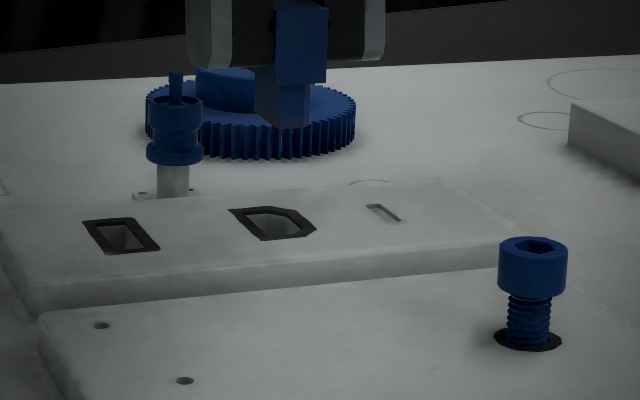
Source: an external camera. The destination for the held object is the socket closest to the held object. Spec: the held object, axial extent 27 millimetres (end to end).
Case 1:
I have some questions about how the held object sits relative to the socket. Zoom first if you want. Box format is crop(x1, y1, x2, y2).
crop(150, 0, 490, 340)
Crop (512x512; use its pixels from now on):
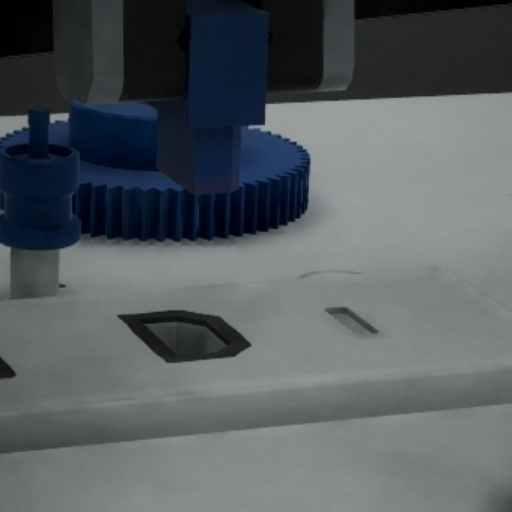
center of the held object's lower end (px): (199, 180)
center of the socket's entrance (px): (188, 334)
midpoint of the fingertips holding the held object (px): (204, 102)
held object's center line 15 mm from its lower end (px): (202, 81)
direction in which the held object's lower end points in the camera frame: [-0.03, 0.96, 0.29]
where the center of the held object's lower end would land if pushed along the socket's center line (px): (194, 341)

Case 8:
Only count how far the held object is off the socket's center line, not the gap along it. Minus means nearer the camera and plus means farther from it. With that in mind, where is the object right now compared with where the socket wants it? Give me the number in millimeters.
-3.3 mm

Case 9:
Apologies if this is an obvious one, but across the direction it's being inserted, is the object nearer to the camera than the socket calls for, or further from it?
nearer

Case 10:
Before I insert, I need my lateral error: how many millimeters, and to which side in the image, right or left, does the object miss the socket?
1.0 mm, right

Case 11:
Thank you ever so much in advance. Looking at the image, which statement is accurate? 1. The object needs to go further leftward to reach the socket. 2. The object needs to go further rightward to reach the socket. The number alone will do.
1
